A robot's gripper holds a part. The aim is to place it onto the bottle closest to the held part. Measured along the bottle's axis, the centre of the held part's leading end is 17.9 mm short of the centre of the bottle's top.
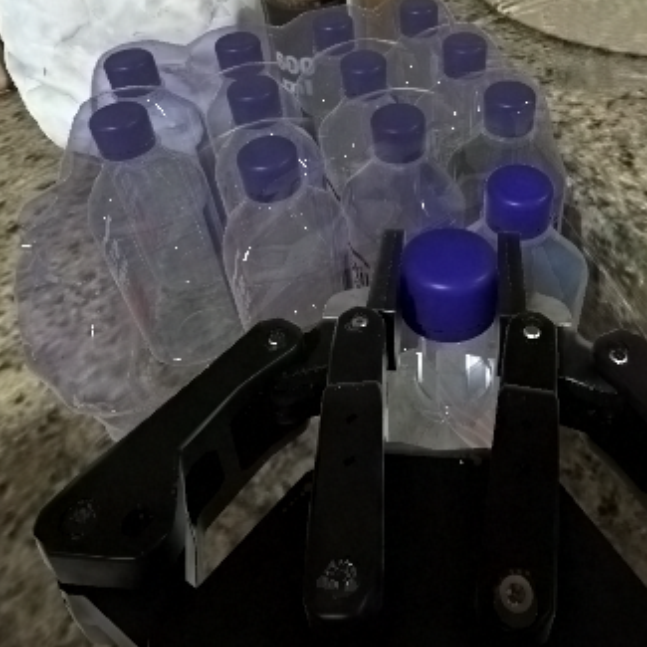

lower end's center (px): [448, 306]
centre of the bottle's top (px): [453, 342]
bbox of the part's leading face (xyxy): [400, 274, 496, 343]
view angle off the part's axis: 46.5°
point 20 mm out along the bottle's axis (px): [454, 302]
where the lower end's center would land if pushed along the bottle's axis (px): [448, 341]
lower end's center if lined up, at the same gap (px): [454, 307]
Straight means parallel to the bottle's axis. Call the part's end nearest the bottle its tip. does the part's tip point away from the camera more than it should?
no
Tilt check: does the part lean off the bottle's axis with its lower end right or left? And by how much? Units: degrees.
0.5° left
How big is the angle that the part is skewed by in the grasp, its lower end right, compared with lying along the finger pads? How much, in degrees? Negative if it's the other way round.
-0.4
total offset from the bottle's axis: 1.8 mm
